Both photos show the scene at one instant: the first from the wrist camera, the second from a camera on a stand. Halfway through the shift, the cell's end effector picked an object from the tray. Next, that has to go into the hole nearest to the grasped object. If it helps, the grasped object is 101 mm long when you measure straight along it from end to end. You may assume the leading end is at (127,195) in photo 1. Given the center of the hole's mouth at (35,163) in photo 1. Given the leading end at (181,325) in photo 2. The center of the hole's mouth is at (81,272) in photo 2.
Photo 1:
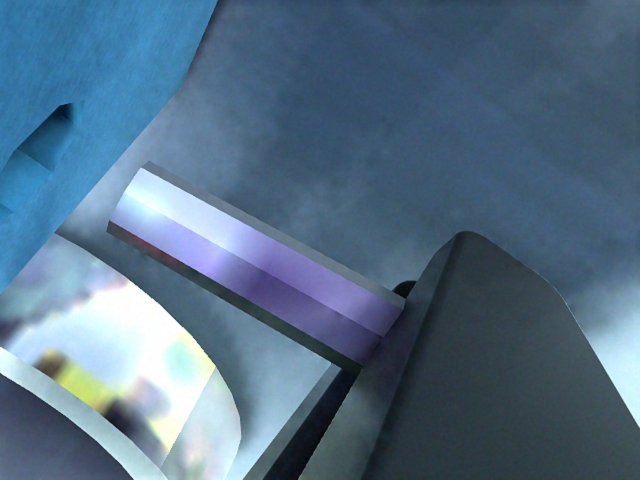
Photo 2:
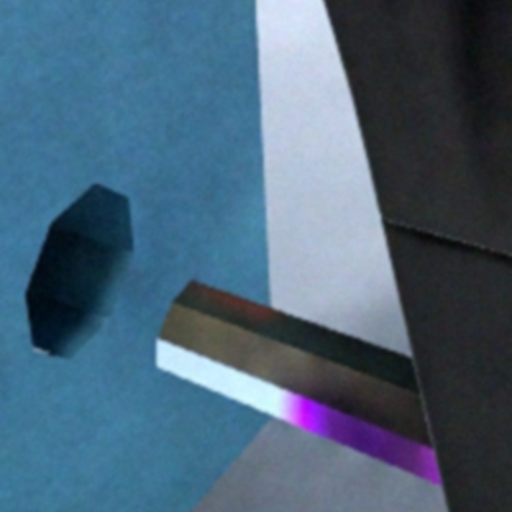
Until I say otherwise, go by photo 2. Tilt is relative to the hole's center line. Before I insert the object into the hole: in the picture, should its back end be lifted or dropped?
Lifted
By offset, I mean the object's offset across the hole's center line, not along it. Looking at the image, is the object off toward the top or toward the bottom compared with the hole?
It's off toward the bottom of the image.
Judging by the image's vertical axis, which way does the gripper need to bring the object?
Up
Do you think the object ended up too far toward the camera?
No
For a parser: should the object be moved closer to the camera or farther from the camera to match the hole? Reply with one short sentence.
It should be moved closer to the camera.
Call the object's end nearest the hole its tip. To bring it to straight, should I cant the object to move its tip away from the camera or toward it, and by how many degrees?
Tip away from the camera, 5°
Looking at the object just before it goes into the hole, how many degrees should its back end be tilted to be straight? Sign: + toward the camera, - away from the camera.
+5°
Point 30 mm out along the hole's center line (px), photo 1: (371,392)
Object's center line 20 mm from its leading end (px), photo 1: (358,324)
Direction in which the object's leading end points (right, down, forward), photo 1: [-0.85, -0.49, -0.19]
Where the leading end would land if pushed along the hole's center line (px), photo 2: (87,292)
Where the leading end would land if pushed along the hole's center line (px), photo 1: (52,143)
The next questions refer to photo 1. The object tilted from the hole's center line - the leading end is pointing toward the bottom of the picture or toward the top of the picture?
Down
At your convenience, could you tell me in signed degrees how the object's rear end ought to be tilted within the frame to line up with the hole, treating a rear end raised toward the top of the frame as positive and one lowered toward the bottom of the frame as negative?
-6°
